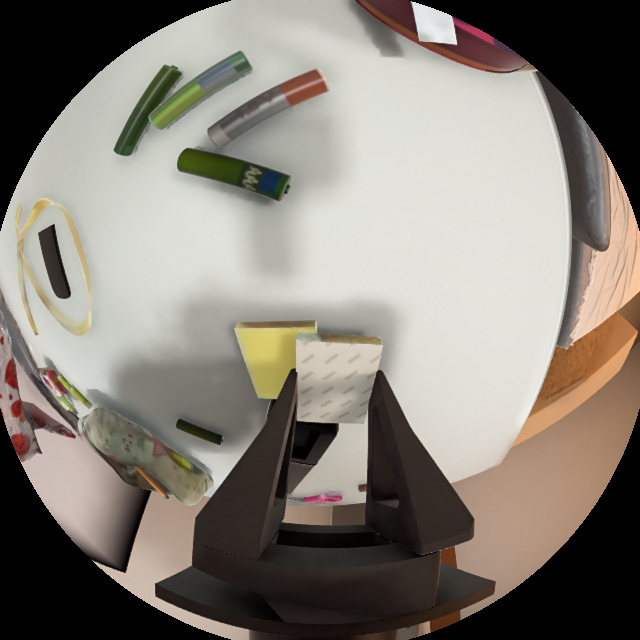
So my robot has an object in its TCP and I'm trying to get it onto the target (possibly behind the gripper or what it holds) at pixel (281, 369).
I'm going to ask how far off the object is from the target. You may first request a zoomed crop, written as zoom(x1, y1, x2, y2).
zoom(150, 230, 500, 580)
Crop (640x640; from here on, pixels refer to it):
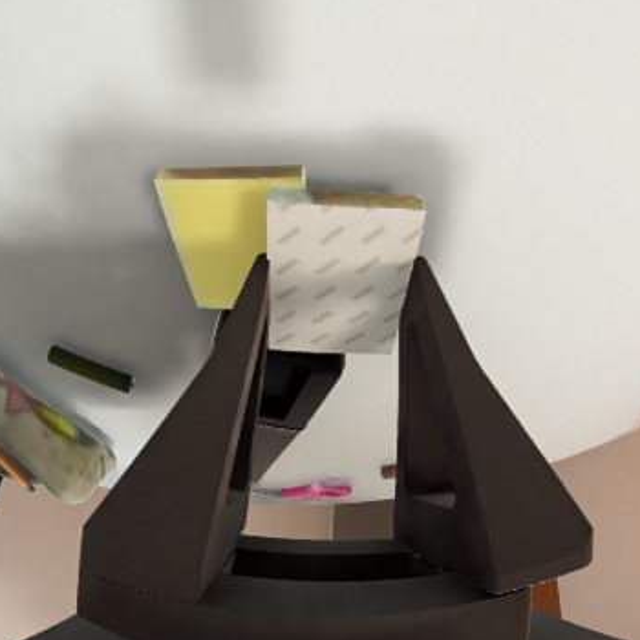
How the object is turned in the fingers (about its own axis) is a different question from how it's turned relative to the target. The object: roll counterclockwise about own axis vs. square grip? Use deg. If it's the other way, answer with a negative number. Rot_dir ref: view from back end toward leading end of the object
+1
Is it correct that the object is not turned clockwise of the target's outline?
No
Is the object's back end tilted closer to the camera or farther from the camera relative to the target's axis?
Closer
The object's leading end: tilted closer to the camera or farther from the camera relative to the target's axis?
Farther
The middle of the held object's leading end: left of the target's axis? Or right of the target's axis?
Right
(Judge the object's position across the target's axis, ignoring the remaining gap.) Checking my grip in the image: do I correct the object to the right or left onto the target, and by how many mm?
Left, 27 mm
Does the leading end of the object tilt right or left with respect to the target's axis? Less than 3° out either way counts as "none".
none
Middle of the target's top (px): (240,254)
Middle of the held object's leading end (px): (337,272)
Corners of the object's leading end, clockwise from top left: (270,186), (420,194), (389,336), (271,330)
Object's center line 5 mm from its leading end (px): (338,284)
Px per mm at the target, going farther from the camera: 2.5
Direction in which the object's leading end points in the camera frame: [0.03, -0.41, 0.91]
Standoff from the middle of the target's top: 4 mm
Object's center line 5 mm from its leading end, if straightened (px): (337,286)
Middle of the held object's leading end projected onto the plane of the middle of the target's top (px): (337,262)
